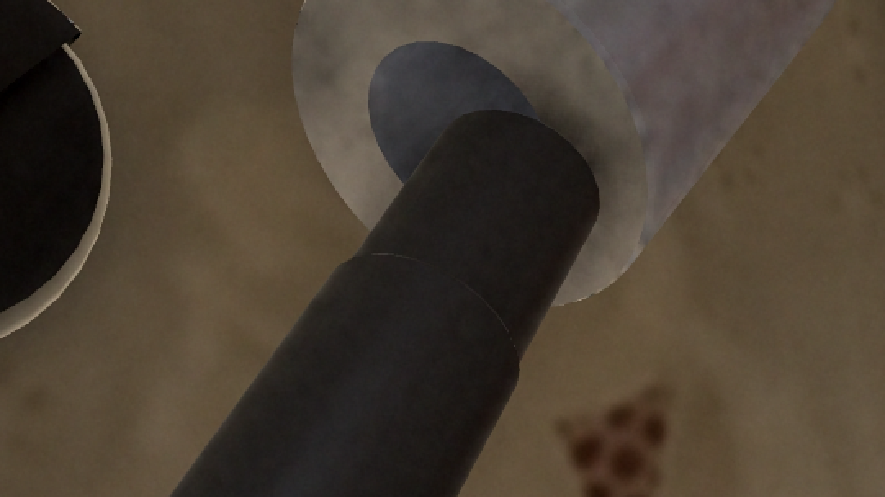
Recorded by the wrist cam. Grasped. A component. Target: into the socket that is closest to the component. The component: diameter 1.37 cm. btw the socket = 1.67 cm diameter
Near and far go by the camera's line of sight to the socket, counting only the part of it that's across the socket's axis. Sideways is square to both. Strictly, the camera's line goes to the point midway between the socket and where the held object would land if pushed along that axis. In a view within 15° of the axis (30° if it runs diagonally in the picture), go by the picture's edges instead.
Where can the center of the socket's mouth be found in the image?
x=456, y=138
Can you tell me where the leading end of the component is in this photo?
x=518, y=177
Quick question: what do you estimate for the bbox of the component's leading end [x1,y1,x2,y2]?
[438, 105, 602, 245]
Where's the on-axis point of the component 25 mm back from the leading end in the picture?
x=357, y=434
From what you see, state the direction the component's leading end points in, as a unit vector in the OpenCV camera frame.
[0.43, -0.62, 0.66]
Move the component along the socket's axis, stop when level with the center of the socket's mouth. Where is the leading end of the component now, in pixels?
x=540, y=154
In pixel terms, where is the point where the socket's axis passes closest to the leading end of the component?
x=434, y=159
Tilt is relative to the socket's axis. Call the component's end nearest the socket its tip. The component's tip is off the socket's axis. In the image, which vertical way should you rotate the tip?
Down
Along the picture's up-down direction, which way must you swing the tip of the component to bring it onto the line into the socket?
Downward
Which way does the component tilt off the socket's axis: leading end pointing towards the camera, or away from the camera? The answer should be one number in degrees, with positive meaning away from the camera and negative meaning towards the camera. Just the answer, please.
1
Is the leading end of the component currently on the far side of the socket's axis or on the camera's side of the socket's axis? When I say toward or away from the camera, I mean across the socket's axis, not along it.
camera's side
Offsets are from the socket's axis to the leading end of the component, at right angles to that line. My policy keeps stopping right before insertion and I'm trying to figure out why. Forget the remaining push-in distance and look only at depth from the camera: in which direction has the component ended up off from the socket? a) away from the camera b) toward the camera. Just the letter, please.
b
